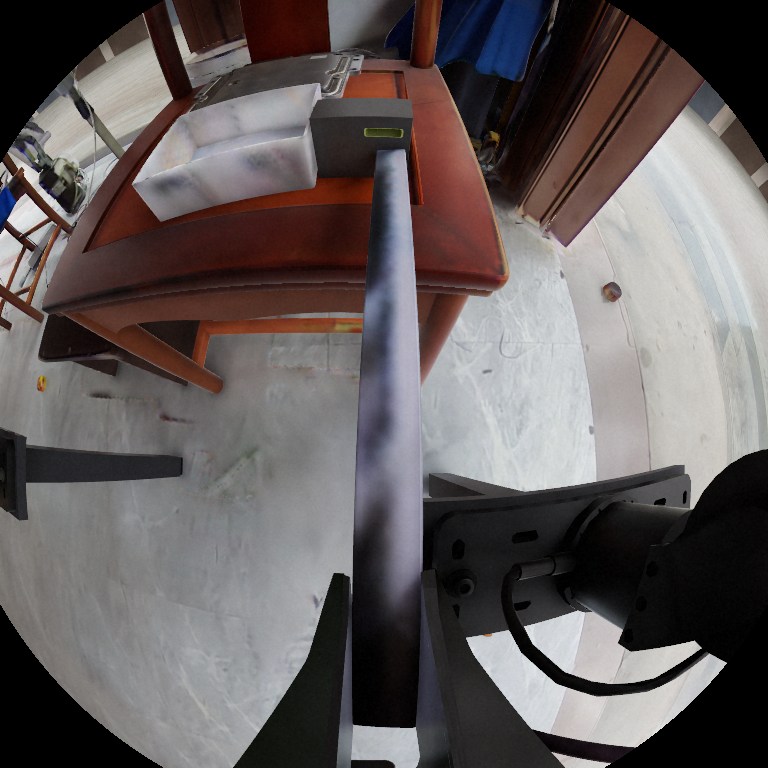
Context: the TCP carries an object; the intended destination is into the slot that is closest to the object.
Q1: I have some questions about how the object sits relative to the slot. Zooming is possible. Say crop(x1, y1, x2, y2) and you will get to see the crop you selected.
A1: crop(310, 80, 430, 200)
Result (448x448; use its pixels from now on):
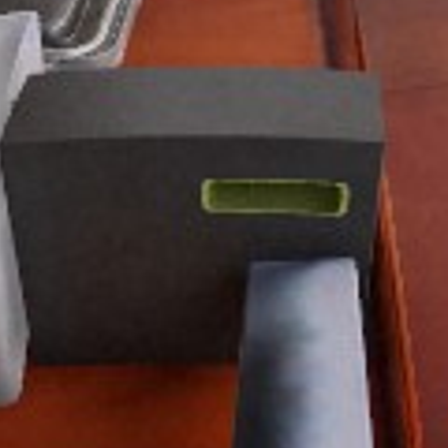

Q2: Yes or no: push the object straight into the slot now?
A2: No. Swing the object's rear end 11 degrees to the far side, pivoting on its leading end. Twist it 6 degrees clockwise, as seen from its rear end. Move the object 5.3 mm left and 15.9 mm to the near side. Then push it straight in.

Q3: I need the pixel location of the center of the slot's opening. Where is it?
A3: [275, 196]

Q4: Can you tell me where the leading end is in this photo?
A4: [301, 267]

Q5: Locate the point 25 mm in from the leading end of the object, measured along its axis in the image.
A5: [302, 319]

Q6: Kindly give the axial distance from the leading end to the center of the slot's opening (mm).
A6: 1.3

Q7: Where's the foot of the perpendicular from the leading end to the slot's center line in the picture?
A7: [274, 199]

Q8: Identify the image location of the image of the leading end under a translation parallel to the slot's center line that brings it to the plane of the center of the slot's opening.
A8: [302, 263]
